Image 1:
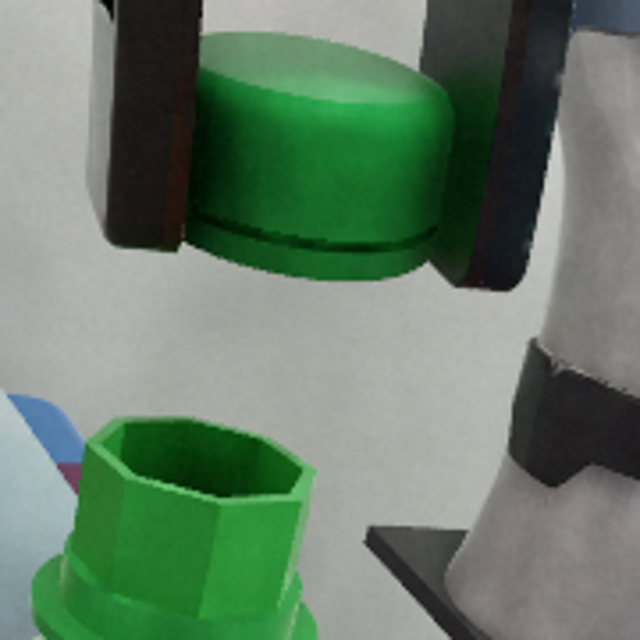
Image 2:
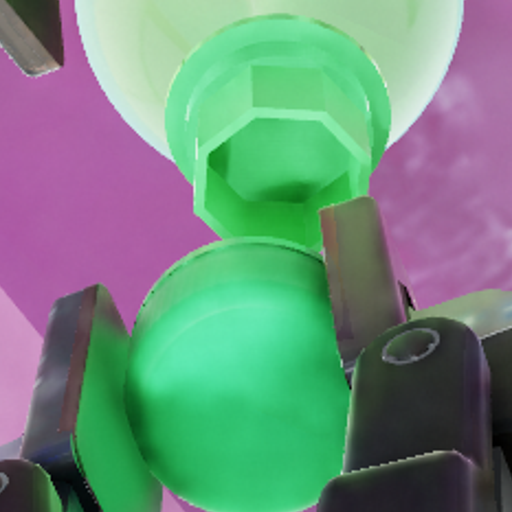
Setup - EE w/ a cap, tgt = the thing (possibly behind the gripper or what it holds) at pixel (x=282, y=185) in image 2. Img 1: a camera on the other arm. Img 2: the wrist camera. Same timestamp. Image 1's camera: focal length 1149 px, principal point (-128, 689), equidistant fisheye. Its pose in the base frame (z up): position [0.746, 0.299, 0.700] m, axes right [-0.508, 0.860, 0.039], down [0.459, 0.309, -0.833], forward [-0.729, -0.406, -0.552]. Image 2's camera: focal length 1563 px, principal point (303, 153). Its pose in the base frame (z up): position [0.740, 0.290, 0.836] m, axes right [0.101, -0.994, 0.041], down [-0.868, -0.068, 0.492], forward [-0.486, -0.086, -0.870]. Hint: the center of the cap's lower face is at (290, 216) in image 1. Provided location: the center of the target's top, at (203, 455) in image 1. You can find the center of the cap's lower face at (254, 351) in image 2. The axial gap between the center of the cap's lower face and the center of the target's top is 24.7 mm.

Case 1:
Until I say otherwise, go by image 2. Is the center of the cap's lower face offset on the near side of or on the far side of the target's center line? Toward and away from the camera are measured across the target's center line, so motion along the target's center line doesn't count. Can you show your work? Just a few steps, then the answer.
Image 2: leading end at (254, 351), target at (282, 185)
Image 1: leading end at (290, 216), target at (203, 455)
Let g be the gap along the axis, d the offset away from image 2's camera, and s the offset to the right in image 2
s ≈ -4.3 mm
In image 2 it looks 19.9 mm out along the axis: 0.51 g + 0.86 d + 0.02 s = 19.9
In image 1 it looks 26.0 mm out along the axis: 0.94 g + 0.34 d + 0.03 s = 26.0
Solving: g = 24.7 mm, d = 8.6 mm
Answer: Far side
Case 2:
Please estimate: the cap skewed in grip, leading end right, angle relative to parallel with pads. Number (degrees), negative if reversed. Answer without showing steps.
-1
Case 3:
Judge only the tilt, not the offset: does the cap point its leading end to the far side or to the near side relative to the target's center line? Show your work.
If it were straight, the cap would be seen about 37° from end-on
It's seen about 22° from end-on
Its tail end leans 37 - 22 = 15° to the near side, so its leading end points to the far side
Answer: Far side
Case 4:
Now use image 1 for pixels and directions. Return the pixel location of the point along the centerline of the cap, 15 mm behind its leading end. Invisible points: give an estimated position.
(307, 78)
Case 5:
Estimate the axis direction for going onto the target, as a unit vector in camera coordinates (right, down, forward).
[-0.04, 0.83, 0.55]
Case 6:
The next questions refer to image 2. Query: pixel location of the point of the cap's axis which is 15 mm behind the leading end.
(254, 403)
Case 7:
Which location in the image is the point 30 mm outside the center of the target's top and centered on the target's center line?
(289, 317)
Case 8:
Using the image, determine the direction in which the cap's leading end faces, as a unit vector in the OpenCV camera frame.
[-0.03, -0.26, 0.96]
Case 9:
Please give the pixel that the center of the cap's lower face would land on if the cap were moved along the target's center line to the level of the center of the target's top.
(251, 241)
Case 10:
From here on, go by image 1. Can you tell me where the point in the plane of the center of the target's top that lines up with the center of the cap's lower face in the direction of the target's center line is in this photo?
(253, 439)
